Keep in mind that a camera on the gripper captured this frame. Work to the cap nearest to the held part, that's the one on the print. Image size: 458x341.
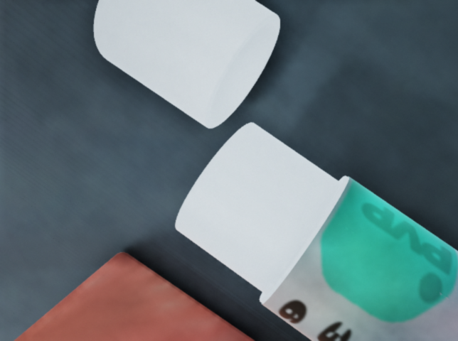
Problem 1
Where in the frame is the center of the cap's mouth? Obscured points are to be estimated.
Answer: (244, 74)

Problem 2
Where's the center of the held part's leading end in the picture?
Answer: (216, 175)

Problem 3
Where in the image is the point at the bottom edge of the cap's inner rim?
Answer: (213, 121)

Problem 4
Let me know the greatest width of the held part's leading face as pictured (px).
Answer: 131

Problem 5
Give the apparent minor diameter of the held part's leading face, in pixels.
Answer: 24

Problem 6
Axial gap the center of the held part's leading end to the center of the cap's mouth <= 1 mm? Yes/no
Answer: No

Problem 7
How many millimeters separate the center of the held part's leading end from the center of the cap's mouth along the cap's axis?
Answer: 7.9 mm

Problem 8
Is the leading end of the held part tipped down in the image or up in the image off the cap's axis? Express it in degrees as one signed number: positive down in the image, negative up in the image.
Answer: -1

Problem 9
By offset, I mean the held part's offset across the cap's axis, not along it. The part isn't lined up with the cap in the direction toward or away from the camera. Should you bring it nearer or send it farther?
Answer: Farther

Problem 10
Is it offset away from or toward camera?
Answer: Toward

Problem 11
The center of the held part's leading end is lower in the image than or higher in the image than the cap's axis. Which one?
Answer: Lower

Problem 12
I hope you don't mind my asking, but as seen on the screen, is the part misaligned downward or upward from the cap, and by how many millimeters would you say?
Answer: Downward, 16.7 mm

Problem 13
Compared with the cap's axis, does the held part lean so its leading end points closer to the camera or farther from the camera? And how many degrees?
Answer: 1° farther
